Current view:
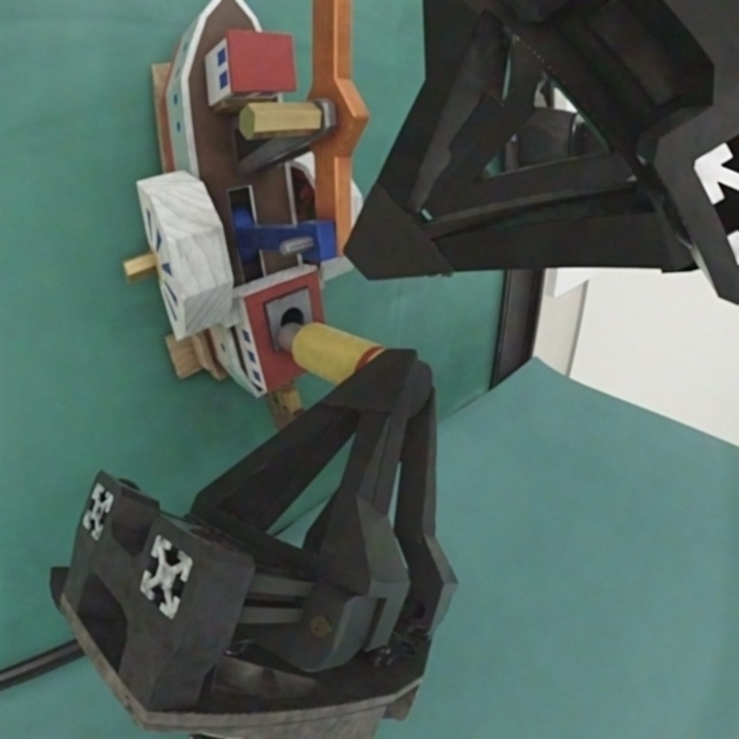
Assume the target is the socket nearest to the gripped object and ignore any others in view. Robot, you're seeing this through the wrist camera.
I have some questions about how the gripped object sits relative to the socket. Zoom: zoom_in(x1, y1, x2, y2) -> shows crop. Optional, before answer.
zoom_in(250, 270, 360, 380)
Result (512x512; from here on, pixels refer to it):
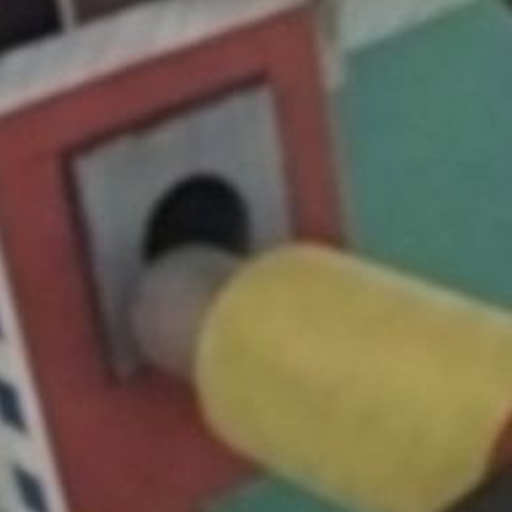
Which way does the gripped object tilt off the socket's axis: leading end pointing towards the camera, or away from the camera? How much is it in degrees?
1° away
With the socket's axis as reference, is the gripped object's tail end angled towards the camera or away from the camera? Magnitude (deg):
1° towards
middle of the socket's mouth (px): (197, 238)
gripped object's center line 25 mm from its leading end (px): (309, 361)
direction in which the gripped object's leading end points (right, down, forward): [-0.70, -0.30, 0.65]
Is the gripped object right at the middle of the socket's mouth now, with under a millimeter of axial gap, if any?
yes
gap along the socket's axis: 0.8 mm
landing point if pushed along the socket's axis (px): (170, 300)
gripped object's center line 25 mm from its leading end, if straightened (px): (313, 363)
